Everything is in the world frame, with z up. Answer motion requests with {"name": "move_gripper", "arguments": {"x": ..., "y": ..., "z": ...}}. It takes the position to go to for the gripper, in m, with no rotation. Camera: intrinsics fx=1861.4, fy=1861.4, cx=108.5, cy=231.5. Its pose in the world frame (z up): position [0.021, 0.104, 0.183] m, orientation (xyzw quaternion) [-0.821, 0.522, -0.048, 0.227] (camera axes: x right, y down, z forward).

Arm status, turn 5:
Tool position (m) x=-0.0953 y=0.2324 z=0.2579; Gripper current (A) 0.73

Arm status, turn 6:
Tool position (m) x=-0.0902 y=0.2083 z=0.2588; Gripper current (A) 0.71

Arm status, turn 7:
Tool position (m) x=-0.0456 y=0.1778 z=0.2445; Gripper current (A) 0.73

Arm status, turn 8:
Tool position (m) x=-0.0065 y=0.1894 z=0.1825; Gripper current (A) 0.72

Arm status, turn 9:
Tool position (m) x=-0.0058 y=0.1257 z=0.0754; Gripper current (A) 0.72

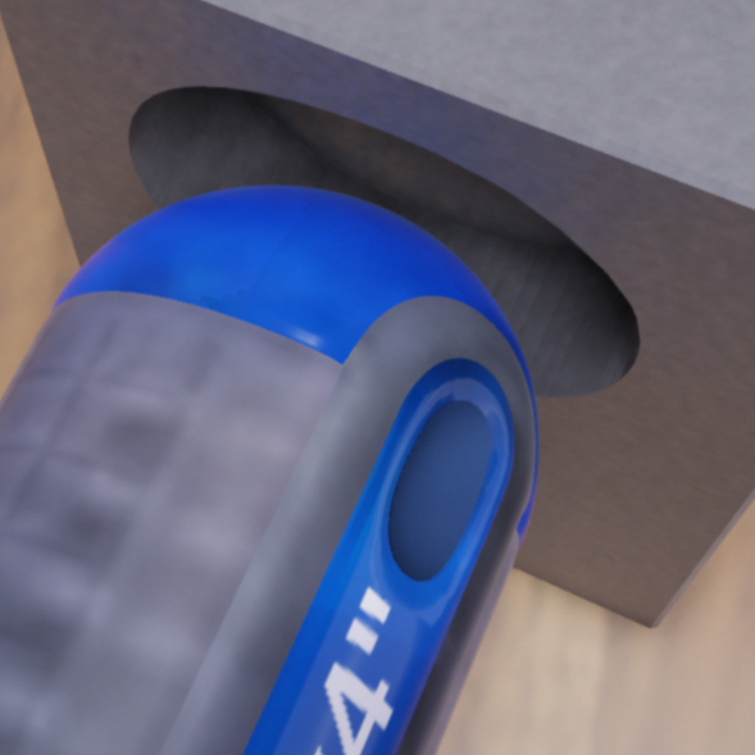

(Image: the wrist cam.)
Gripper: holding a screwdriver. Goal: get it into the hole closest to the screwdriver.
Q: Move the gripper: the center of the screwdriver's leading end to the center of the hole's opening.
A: {"name": "move_gripper", "arguments": {"x": -0.0053, "y": 0.1258, "z": 0.0734}}

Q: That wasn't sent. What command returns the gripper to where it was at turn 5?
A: {"name": "move_gripper", "arguments": {"x": -0.0953, "y": 0.2324, "z": 0.2579}}
